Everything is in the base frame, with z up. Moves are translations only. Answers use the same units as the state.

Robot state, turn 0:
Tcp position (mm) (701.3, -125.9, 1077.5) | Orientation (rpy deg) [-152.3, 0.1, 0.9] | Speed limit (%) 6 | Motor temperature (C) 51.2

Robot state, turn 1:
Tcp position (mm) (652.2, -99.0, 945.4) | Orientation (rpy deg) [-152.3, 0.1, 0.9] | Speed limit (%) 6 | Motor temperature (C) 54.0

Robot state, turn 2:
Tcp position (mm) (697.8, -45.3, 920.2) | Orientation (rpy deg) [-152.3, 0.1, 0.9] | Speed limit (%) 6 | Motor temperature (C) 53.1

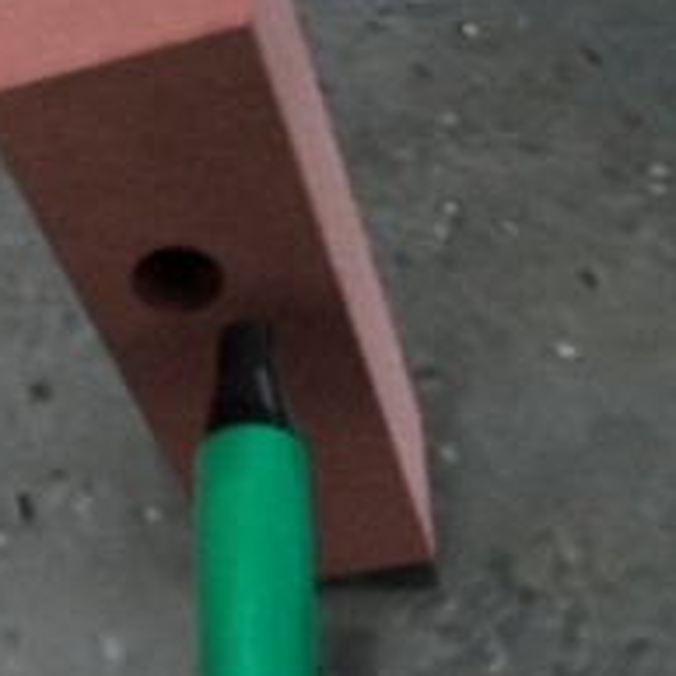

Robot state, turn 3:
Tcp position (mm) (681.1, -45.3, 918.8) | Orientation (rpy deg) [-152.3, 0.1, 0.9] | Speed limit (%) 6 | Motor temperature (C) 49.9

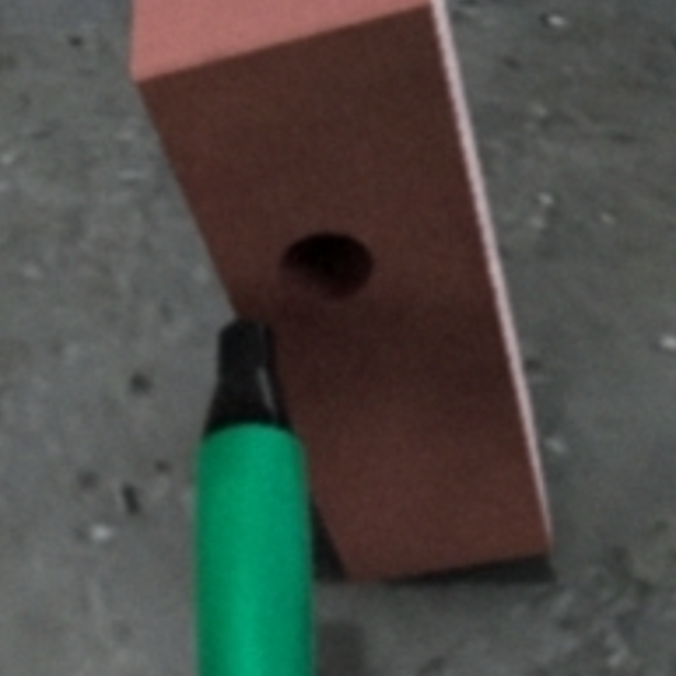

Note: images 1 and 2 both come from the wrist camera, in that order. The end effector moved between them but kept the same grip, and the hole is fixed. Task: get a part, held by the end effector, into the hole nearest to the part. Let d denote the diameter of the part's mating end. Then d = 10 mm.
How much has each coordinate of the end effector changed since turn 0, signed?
(-20.2, 80.6, -158.7)
